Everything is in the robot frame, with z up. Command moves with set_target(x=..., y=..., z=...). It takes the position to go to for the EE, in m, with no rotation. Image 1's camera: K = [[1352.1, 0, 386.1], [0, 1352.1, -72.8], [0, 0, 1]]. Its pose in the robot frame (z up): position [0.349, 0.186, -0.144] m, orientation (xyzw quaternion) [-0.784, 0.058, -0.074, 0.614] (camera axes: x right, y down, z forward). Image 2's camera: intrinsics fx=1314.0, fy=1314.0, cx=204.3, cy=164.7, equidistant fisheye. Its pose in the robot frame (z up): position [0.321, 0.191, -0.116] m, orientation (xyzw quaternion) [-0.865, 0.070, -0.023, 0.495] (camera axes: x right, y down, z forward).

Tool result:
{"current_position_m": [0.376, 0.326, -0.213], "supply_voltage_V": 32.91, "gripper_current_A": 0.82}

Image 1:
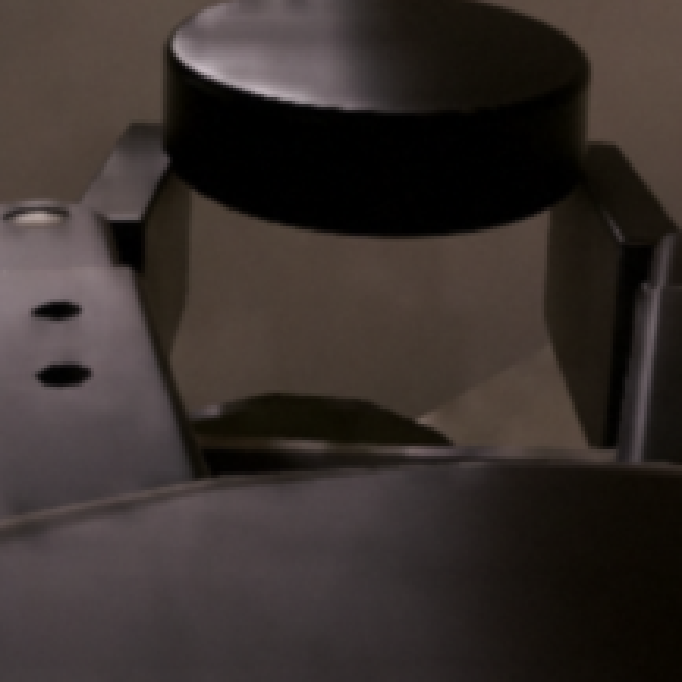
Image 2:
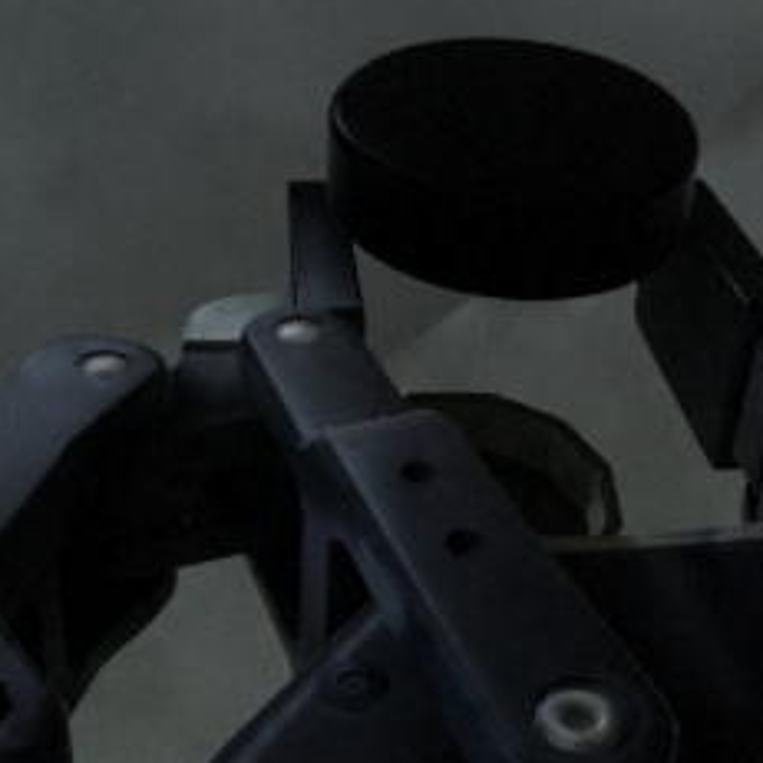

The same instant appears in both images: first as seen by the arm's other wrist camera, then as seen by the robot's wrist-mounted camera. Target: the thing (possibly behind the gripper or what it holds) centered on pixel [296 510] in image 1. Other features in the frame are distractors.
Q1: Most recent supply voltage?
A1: 32.91 V
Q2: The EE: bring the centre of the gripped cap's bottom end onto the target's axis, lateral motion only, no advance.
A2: set_target(x=0.366, y=0.303, z=-0.213)
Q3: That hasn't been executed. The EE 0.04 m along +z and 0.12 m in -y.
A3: set_target(x=0.376, y=0.206, z=-0.173)
